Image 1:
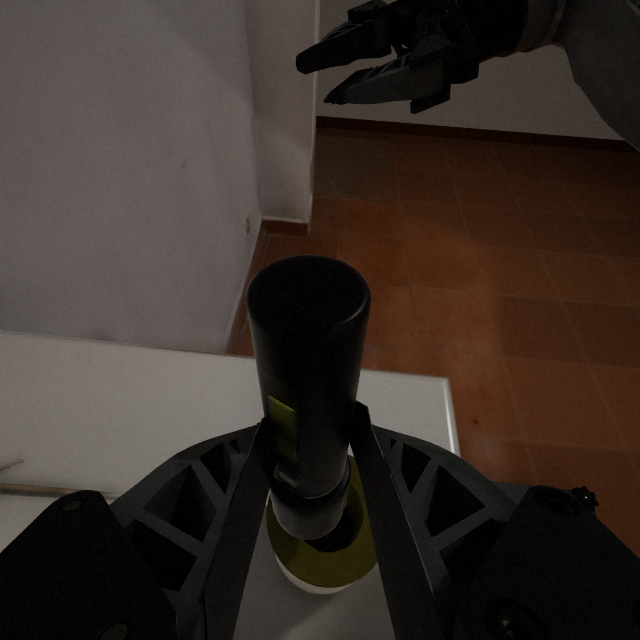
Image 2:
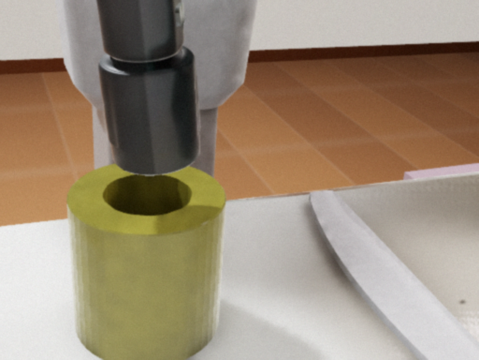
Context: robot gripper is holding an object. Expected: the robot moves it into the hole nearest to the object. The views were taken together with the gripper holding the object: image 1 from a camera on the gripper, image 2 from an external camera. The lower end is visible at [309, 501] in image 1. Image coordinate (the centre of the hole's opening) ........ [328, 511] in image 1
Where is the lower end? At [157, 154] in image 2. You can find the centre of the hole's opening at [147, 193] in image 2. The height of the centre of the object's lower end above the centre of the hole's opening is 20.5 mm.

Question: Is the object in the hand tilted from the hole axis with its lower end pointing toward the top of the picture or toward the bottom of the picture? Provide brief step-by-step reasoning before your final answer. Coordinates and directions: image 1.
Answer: Lower end at [309, 501]
50 mm back along its center line: [309, 446]
If it were straight, that would be at [312, 463]
The difference has a component of 17.6 px toward the top of the picture
At about 3.03 px/mm, that's 17.6 / 3.03 = 5.8 mm
Its top leans asin(5.8 / 50) = 7° that way, so its lower end points toward the bottom of the picture
So: down
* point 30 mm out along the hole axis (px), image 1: [333, 495]
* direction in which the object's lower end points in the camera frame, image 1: [-0.02, 0.71, 0.70]
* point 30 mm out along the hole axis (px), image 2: [148, 118]
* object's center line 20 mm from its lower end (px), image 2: [151, 101]
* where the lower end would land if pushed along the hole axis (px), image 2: [156, 205]
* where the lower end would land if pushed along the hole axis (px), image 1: [308, 511]
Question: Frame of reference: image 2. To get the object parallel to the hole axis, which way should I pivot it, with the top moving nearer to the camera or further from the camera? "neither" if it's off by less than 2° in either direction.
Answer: further
